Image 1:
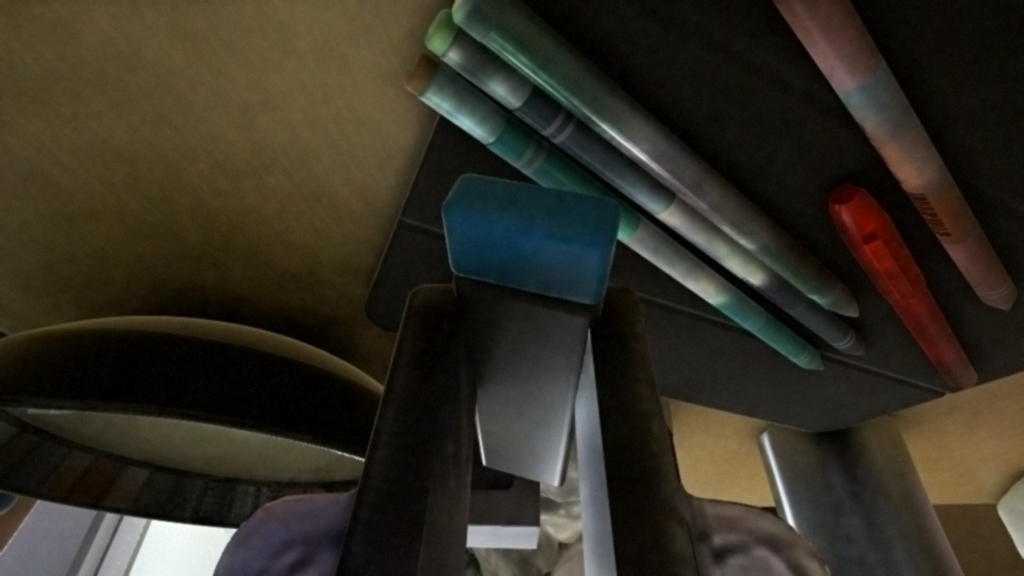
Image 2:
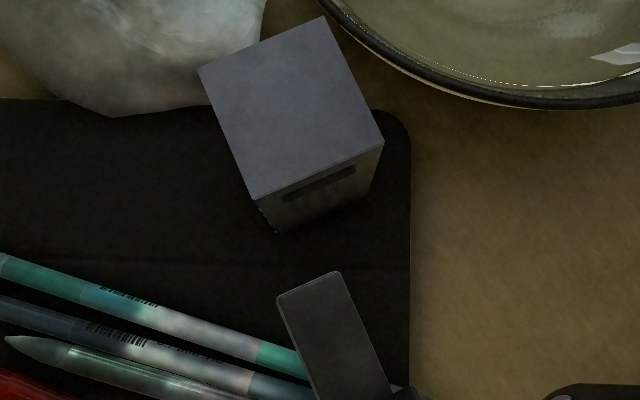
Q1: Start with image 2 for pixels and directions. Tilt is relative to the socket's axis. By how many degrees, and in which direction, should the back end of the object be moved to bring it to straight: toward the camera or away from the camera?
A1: 5.0°, toward the camera

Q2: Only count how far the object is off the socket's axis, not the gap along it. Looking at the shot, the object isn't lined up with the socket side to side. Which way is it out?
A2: Left

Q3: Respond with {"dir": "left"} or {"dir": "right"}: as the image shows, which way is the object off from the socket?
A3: {"dir": "left"}

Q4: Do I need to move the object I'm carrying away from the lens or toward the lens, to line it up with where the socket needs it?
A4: I need to move it away from the lens.

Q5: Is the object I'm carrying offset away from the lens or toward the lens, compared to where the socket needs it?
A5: It's offset toward the lens.
